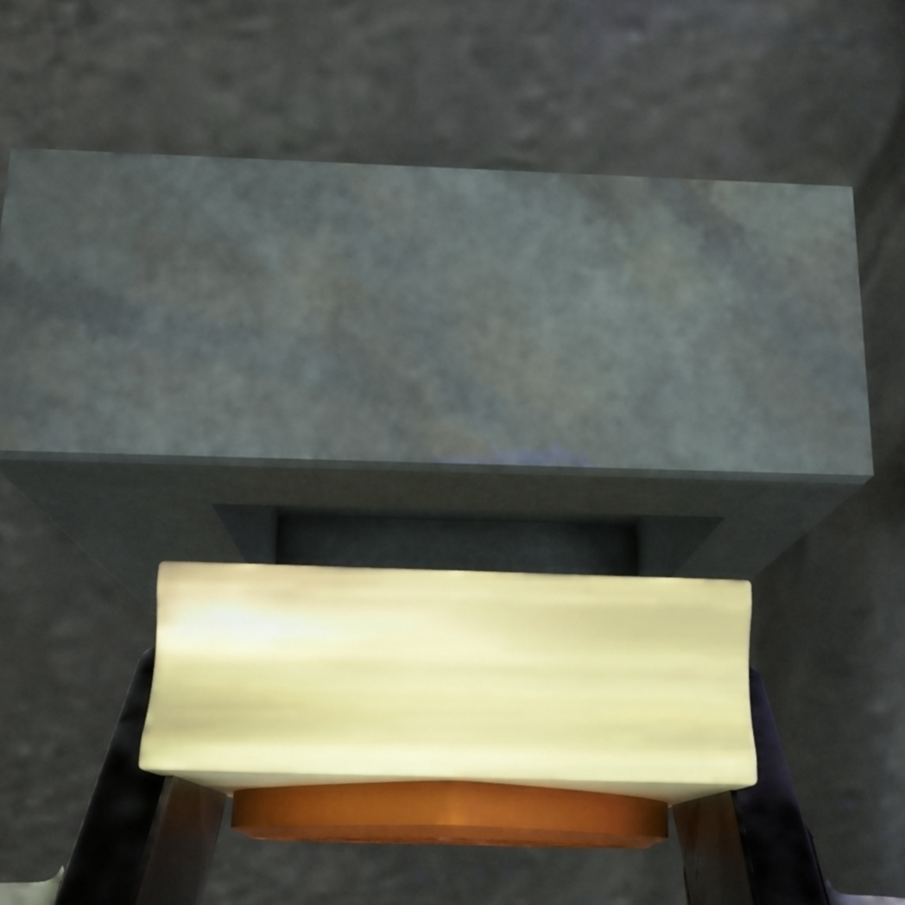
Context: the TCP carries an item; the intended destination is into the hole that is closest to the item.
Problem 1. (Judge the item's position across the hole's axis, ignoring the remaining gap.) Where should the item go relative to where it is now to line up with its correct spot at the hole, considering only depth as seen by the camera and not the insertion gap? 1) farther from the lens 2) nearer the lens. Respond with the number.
1
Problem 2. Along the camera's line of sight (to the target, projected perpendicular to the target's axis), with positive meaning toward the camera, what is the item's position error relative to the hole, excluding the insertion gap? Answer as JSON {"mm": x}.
{"mm": 16.7}
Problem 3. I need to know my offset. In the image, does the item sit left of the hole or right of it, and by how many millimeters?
Left of it, 0.6 mm
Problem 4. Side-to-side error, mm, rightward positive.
-0.6 mm
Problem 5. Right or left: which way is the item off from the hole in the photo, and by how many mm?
Left, 0.6 mm
